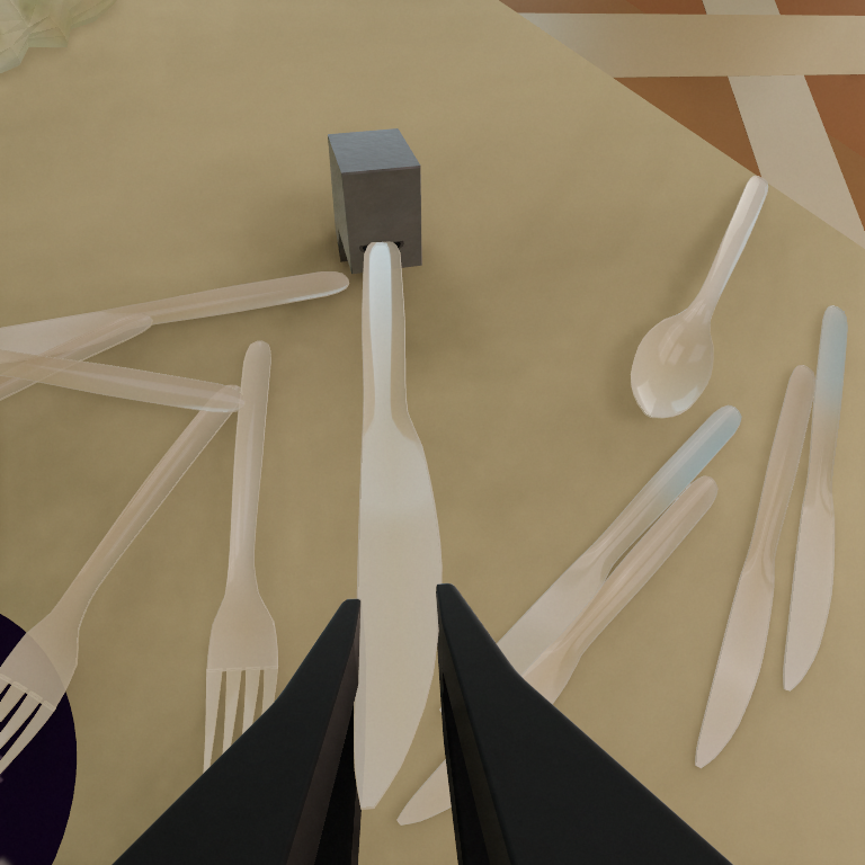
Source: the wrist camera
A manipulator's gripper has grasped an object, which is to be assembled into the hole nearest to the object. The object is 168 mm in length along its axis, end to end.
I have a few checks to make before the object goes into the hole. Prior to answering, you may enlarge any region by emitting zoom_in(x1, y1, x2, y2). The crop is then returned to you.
zoom_in(320, 200, 440, 320)
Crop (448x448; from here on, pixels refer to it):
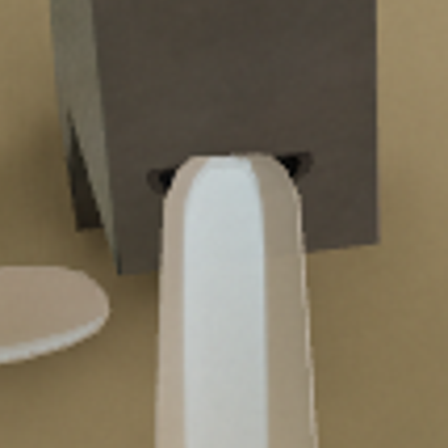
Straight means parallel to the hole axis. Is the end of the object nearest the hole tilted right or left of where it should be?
right
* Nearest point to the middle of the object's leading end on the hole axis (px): (233, 189)
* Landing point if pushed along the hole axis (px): (228, 152)
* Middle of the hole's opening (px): (230, 183)
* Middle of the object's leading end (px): (230, 157)
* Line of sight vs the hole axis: 29 deg
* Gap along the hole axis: 1.1 mm
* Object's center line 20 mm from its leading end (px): (235, 269)
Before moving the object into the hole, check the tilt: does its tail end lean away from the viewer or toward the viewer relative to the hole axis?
Toward
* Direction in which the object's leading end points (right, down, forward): [-0.08, -0.69, 0.72]
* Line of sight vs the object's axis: 27 deg
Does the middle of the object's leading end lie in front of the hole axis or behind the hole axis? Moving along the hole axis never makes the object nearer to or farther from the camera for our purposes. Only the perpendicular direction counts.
In front
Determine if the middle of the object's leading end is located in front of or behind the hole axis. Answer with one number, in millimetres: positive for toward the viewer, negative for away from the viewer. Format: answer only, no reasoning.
2.9
